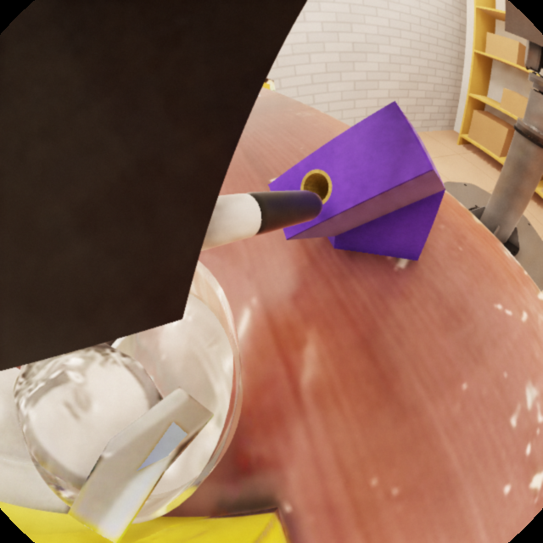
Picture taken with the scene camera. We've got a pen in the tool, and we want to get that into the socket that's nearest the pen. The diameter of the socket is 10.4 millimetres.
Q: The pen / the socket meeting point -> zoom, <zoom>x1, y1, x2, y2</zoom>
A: <zoom>220, 120, 410, 310</zoom>
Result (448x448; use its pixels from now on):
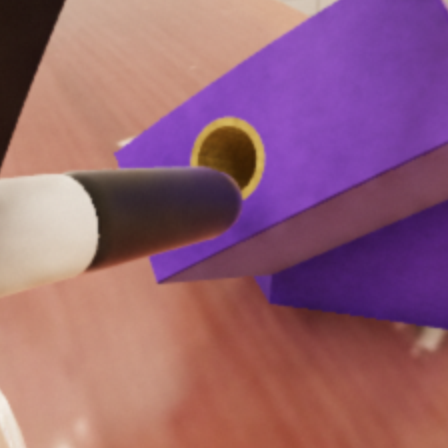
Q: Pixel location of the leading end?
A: [220, 200]
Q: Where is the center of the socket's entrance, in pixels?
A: [226, 160]
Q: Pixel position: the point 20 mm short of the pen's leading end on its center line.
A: [122, 215]
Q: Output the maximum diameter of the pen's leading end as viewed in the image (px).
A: 61
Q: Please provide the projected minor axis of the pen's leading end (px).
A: 52
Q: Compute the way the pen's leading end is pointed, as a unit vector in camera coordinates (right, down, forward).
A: [0.64, -0.29, 0.72]
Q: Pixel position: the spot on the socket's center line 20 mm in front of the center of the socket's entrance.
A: [129, 144]
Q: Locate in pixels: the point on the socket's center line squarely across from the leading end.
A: [195, 155]
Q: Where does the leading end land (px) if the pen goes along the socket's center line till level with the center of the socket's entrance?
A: [249, 204]
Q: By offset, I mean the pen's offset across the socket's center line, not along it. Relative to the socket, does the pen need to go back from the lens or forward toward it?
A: Back from the lens, 5.1 mm.
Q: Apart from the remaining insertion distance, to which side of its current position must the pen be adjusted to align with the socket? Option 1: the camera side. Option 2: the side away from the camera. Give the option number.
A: 2
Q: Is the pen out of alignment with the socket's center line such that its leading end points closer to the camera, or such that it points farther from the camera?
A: farther
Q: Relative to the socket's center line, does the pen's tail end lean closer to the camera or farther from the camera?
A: closer
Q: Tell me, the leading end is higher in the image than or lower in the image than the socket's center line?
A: lower
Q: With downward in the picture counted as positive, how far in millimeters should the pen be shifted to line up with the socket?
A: -5.6 mm
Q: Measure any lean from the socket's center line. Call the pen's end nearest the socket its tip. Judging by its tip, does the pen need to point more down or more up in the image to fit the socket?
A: down
